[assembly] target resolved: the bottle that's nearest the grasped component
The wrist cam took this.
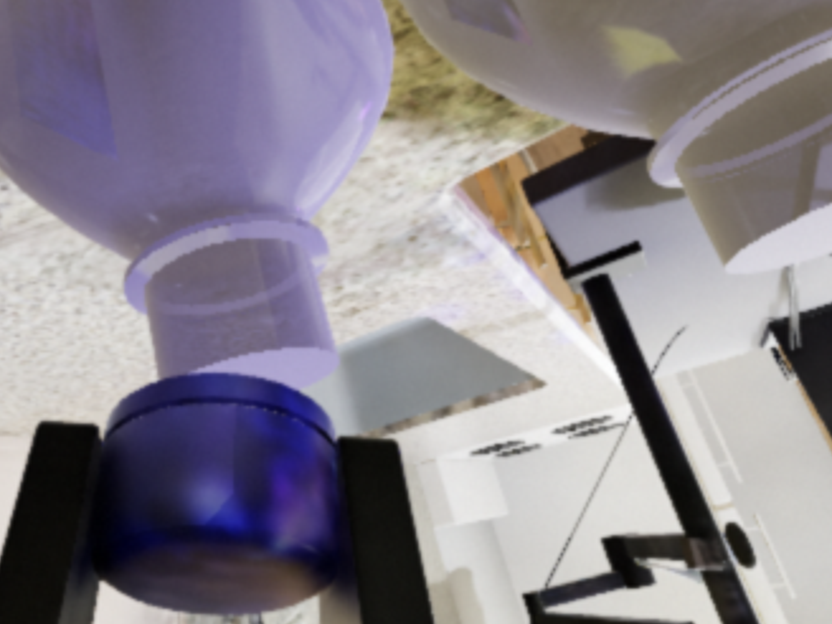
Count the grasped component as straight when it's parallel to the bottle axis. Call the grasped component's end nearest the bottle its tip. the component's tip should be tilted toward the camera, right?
yes
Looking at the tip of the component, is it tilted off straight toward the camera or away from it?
Away
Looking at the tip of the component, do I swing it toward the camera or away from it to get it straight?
Toward
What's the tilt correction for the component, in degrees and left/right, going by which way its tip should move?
11° left
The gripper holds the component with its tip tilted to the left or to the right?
The tip is tilted to the right.
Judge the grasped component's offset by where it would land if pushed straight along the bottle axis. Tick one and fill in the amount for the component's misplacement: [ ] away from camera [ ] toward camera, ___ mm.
Toward camera, 4 mm
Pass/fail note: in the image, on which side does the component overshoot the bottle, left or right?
Left
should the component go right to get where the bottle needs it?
yes
